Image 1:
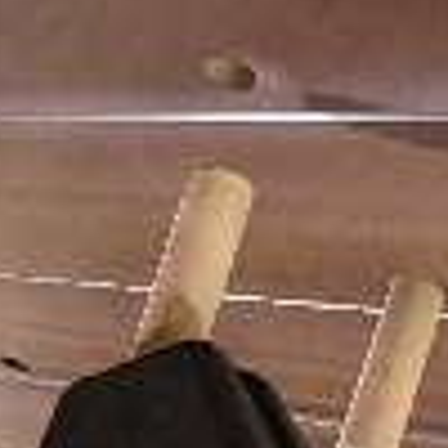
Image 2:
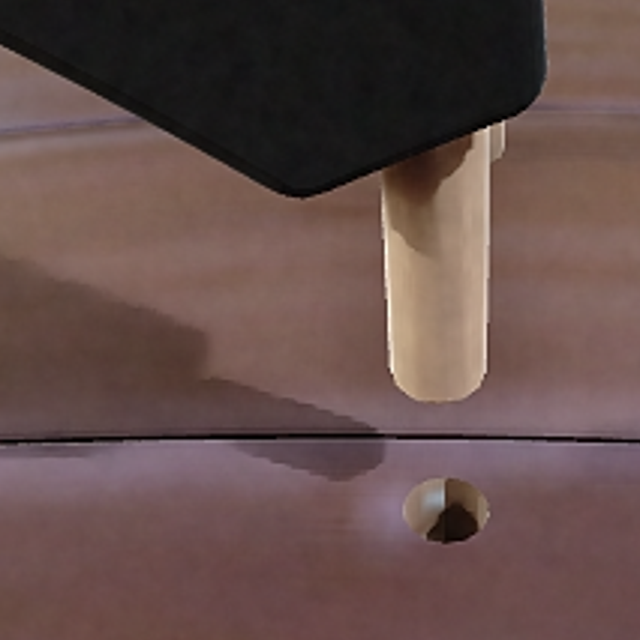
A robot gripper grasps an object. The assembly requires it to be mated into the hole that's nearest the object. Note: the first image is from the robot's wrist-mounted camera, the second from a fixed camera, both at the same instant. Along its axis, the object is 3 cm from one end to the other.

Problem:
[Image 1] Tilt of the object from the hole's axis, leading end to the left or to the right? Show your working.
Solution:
Leading end at (224, 178)
10 mm back along its center line: (188, 286)
If it were straight, that would be at (184, 283)
The difference has a component of 5.1 px to the right
At about 12.04 px/mm, that's 5.1 / 12.04 = 0.4 mm
Its back end leans asin(0.4 / 10) = 2° that way, so its leading end points to the left
Answer: Left
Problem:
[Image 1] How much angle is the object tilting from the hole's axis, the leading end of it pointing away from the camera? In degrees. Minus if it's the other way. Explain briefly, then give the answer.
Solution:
If it were straight, the object would be seen about 68° from end-on
It's seen about 71° from end-on
Its back end leans 71 - 68 = 3° further from the camera, so its leading end points nearer to the camera
Answer: -3
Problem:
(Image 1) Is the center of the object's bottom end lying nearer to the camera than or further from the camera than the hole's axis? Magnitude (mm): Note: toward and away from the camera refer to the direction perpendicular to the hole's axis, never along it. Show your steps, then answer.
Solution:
Image 1: leading end at (224, 178), hole at (233, 75)
Image 2: leading end at (438, 379), hole at (446, 509)
Let g be the gap along the axis, d the offset away from image 1's camera, and s the offset to the right in image 1
s ≈ 2.5 mm
In image 1 it looks 8.5 mm out along the axis: 0.9 g + 0.43 d = 8.5
In image 2 it looks -0.5 mm across the axis (right is positive): 0.68 d - 0.74 s = -0.5
Solving: g = 8.5 mm, d = 2.0 mm
Answer: Further, 2.0 mm
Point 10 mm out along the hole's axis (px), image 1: (194, 175)
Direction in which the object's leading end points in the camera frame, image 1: [0.31, -0.90, 0.32]
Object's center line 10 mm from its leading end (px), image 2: (436, 241)
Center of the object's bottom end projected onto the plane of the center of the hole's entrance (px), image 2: (439, 472)
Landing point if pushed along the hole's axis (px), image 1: (256, 94)
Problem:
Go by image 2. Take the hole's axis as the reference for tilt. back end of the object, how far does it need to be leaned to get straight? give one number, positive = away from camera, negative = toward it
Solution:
-4°
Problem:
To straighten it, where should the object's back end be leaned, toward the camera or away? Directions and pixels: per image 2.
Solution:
It should be leaned toward the camera.
